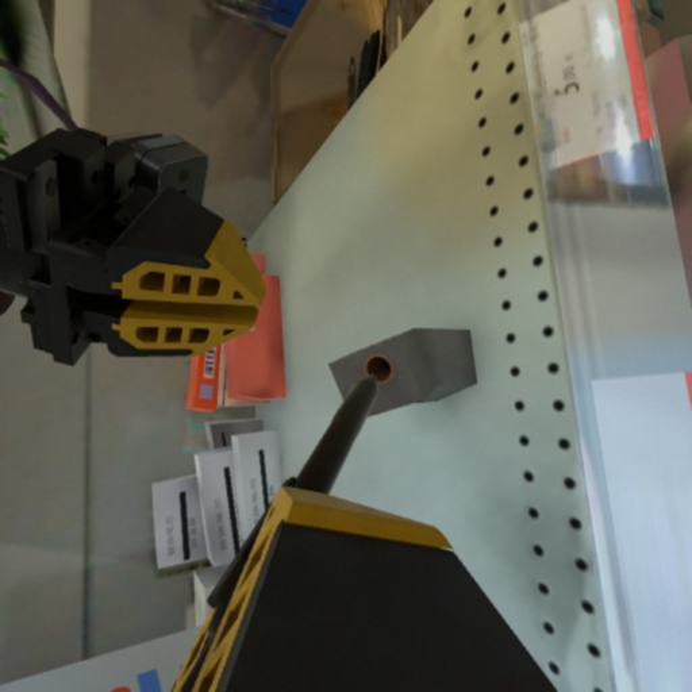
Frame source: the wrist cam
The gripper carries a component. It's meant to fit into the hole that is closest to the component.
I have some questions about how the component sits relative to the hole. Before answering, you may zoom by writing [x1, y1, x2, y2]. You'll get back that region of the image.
[310, 320, 450, 460]
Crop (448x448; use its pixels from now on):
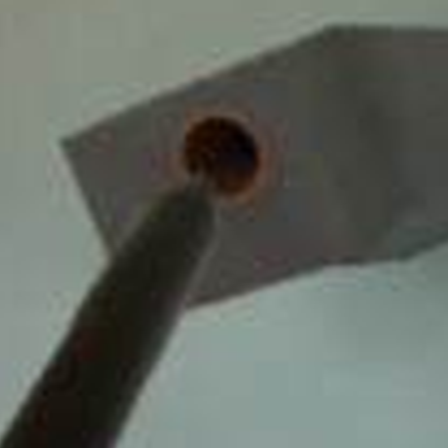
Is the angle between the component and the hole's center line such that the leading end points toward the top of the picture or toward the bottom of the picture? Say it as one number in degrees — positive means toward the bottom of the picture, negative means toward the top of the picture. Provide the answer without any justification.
-5
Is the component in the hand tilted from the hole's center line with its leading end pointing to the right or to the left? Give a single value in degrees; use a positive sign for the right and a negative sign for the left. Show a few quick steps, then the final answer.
Leading end at (203, 182)
50 mm back along its center line: (110, 346)
If it were straight, that would be at (34, 296)
The difference has a component of 73.2 px to the right
At about 7.85 px/mm, that's 73.2 / 7.85 = 9.3 mm
Its rear end leans asin(9.3 / 50) = 11° that way, so its leading end points to the left
=> -11
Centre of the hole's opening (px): (220, 157)
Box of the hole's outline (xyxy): [182, 117, 259, 197]
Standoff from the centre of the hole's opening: 17.7 mm
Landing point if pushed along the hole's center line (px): (246, 152)
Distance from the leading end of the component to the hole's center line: 4.6 mm
